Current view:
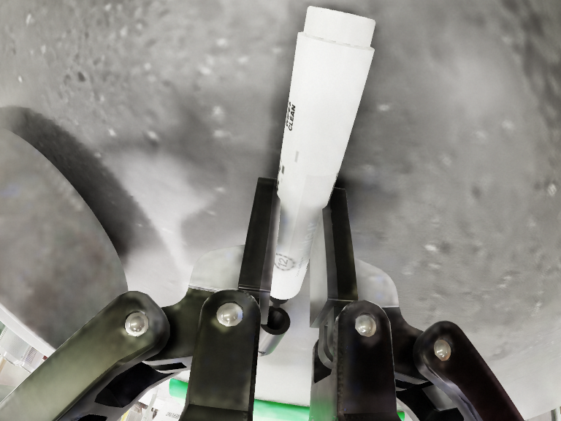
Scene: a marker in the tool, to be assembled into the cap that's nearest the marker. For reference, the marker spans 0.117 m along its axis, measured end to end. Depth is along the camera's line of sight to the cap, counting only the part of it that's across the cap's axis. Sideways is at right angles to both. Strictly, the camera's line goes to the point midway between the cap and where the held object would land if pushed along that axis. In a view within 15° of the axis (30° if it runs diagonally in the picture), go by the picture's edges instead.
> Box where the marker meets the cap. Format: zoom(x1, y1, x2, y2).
zoom(240, 250, 340, 350)
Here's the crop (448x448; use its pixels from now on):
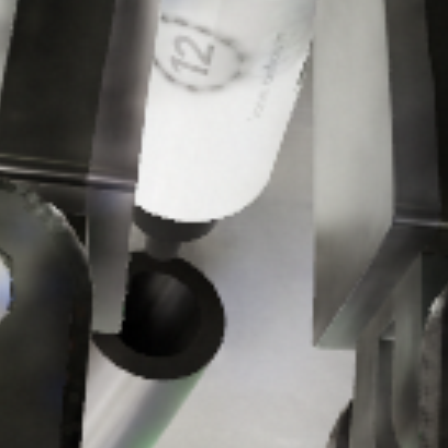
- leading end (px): (160, 252)
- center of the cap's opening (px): (155, 314)
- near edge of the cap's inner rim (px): (132, 350)
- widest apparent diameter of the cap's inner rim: 96 px
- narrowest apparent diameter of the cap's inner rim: 82 px
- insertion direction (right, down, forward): [-0.27, 0.71, 0.65]
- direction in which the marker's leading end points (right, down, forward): [-0.13, 0.73, 0.67]
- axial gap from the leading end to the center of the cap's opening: 10.3 mm
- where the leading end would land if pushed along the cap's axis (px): (136, 293)
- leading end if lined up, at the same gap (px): (180, 274)
